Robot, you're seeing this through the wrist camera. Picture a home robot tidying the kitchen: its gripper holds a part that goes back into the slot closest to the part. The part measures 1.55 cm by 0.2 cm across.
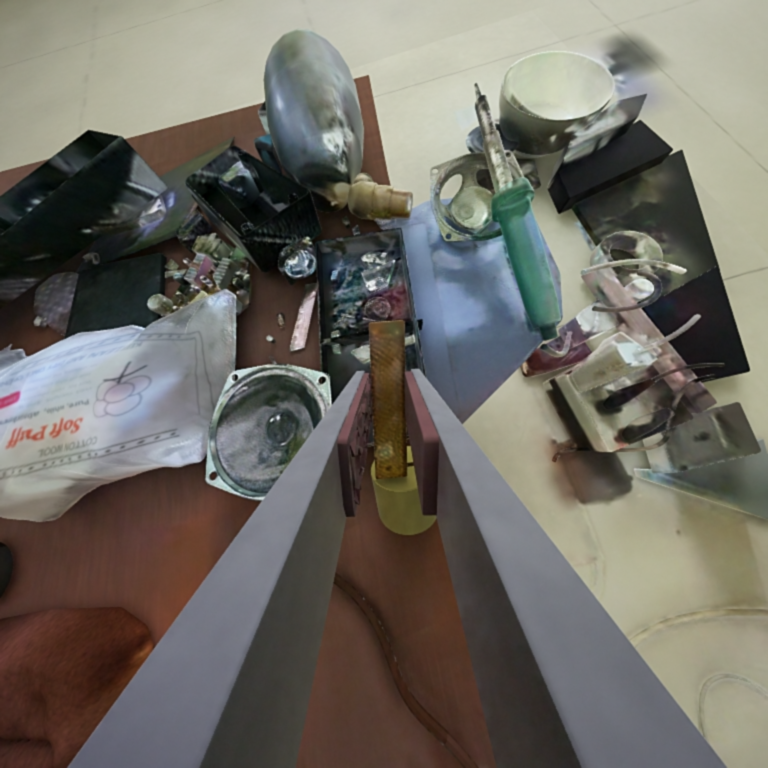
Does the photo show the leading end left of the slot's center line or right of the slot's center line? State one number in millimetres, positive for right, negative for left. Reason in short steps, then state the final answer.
Leading end at (391,477), slot at (402,465)
Gap along the axis ≈ 1.2 mm
Pushed straight in, it lands at (391,479)
Its miss has a component of 12.9 px left
Scale that way ≈ 1.98 px/mm
Offset = 12.9 / 1.98 = 6.5 mm
Answer: -6.5
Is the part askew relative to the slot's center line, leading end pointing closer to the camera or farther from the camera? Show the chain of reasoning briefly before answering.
If it were straight, the part would be seen about 48° from end-on
It's seen about 50° from end-on
Its rear end leans 50 - 48 = 2° farther from the camera, so its leading end points closer to the camera
Answer: closer
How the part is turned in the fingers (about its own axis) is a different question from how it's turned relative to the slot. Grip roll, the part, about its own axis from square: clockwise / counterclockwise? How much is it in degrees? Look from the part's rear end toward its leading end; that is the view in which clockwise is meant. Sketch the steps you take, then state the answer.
Across its leading end, its midline runs from (375,478) to (406,477)
Square in the fingers, that would run from (375,478) to (406,477)
So it's rolled about 0°
Answer: 0°
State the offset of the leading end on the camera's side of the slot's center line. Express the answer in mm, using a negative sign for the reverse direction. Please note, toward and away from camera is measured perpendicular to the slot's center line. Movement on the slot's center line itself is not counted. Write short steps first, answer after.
Leading end at (391,477), slot at (402,465)
Gap along the axis ≈ 1.2 mm
Pushed straight in, it lands at (391,479)
Its miss has a component of 12.6 px closer to the camera
Scale that way ≈ 1.41 px/mm
Offset = 12.6 / 1.41 = 8.9 mm
Answer: 8.9
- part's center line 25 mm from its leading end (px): (389,431)
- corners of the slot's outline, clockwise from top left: (386,465), (417,461), (418,465), (386,469)
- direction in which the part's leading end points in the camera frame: [0.04, 0.96, 0.29]
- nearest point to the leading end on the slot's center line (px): (402,463)
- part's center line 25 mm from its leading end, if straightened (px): (384,433)
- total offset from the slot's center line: 11.1 mm
